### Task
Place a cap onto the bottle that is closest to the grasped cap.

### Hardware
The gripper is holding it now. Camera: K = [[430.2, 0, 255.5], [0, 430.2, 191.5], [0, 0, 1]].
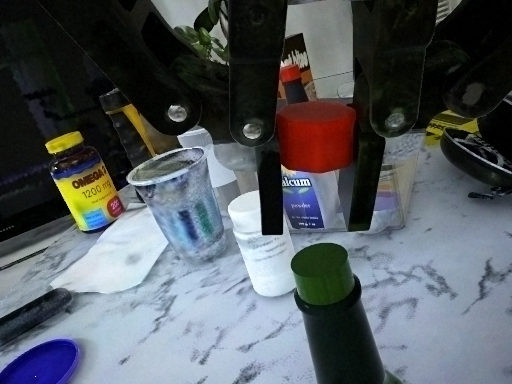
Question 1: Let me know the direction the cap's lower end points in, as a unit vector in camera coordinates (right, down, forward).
[0.06, 0.89, 0.45]
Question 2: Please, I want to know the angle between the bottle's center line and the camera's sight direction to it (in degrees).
56 degrees
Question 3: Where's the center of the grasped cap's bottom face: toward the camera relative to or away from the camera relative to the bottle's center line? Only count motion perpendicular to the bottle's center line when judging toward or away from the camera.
toward
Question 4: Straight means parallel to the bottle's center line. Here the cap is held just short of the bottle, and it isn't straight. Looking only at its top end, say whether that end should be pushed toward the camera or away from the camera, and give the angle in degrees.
Away from the camera, 3°
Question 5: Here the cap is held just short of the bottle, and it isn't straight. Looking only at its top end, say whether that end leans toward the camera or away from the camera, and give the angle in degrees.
Toward the camera, 3°
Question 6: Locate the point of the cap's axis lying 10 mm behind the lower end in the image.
(315, 125)
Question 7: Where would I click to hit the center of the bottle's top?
(318, 259)
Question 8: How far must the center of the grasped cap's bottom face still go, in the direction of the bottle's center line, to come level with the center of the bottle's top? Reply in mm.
37.1 mm
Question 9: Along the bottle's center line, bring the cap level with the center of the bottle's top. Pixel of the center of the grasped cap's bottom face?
(340, 255)
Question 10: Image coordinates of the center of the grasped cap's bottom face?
(314, 157)
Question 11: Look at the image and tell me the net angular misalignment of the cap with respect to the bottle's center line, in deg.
14 degrees
